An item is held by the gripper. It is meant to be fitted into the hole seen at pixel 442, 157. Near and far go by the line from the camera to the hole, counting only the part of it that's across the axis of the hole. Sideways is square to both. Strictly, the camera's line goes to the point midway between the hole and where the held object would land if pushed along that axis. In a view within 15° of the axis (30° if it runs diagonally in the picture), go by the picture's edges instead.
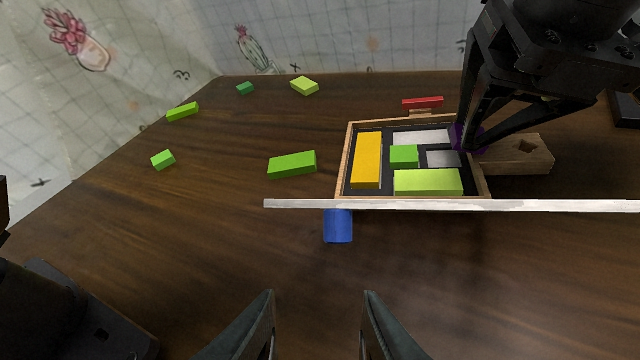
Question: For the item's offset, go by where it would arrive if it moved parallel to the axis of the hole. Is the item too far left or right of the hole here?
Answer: right

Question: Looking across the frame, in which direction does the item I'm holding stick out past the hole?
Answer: To the right.

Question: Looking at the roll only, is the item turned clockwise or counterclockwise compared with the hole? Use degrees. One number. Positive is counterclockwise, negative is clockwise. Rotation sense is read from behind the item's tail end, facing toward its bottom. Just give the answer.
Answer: -1

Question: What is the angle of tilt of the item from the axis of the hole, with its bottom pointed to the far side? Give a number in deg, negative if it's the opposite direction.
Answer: 2

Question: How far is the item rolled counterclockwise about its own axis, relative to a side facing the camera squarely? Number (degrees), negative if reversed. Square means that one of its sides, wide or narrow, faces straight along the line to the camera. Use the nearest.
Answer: 28

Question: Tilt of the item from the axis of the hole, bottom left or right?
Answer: left

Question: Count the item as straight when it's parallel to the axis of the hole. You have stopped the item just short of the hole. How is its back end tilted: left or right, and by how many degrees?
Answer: Right, 17°
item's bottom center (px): (465, 142)
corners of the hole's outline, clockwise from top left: (425, 148), (456, 146), (462, 166), (428, 167)
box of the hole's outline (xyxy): [425, 146, 462, 167]
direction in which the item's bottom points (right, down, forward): [-0.04, 0.60, 0.80]
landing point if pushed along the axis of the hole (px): (462, 155)
